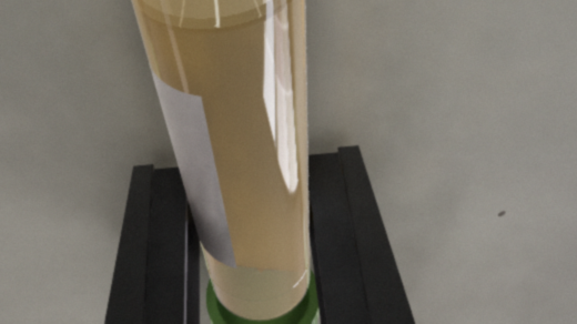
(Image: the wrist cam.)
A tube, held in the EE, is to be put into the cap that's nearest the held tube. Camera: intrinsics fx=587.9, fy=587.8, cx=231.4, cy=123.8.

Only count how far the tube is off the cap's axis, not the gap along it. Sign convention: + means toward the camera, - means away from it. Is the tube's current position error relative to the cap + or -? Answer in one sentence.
The error is +.
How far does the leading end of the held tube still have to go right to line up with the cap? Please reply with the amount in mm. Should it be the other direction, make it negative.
-0.1
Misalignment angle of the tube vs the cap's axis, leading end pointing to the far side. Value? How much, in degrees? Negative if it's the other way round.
4.3
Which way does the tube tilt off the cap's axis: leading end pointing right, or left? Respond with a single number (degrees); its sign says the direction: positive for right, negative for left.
1.3
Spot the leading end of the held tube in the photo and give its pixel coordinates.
[260, 273]
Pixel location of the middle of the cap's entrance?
[262, 293]
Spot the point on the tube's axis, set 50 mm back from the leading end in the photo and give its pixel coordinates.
[244, 166]
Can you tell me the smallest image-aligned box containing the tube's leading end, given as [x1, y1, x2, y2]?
[211, 230, 309, 321]
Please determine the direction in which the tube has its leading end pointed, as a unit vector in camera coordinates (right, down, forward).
[0.11, 0.65, 0.75]
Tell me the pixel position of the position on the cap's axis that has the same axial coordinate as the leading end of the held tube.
[259, 265]
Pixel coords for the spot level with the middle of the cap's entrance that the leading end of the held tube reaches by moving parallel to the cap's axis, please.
[263, 302]
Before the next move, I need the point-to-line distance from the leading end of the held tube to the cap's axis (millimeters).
2.8 mm
